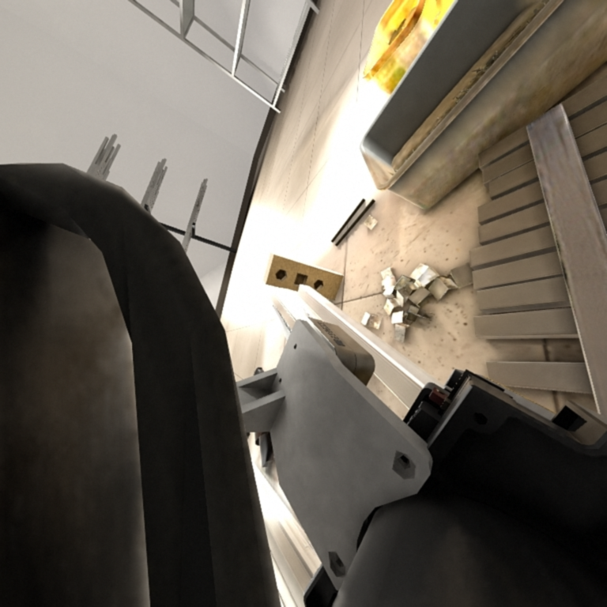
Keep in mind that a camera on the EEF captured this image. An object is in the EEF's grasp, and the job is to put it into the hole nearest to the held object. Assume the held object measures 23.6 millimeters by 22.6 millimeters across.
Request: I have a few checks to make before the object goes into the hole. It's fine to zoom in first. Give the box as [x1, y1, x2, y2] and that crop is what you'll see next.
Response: [260, 240, 360, 340]
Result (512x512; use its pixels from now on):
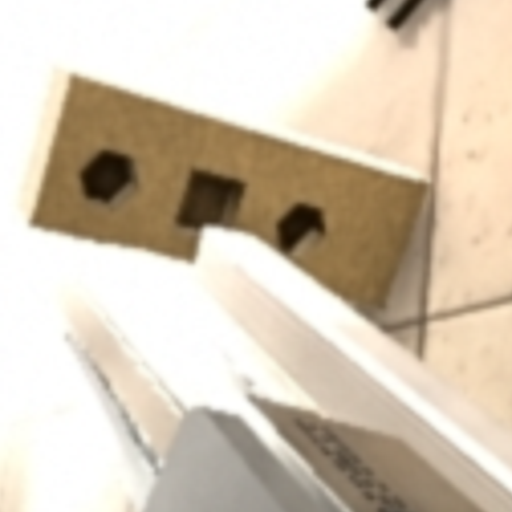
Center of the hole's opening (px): (210, 206)
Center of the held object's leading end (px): (222, 259)
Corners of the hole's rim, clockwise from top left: (192, 167), (247, 182), (227, 243), (172, 229)
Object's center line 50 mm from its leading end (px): (261, 293)
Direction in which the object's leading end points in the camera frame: [-0.30, -0.32, 0.90]
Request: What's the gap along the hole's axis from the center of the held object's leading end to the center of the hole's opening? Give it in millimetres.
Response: Hard to tell from this far: probably 22 to 67 mm. A closer look would help.
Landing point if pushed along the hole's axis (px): (195, 237)
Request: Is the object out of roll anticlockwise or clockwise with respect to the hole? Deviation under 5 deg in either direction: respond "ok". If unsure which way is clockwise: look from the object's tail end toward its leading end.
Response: ok
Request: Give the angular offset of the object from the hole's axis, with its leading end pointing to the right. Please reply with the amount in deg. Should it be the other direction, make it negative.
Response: 4
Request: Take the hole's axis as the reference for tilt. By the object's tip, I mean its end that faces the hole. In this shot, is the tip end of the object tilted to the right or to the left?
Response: It's tilted to the right.
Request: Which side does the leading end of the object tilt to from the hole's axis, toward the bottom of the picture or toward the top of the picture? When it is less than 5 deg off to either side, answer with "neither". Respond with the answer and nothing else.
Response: neither
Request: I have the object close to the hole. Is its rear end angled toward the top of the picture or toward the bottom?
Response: Top
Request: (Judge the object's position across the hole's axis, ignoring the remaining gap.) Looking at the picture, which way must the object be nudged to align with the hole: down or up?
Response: Up
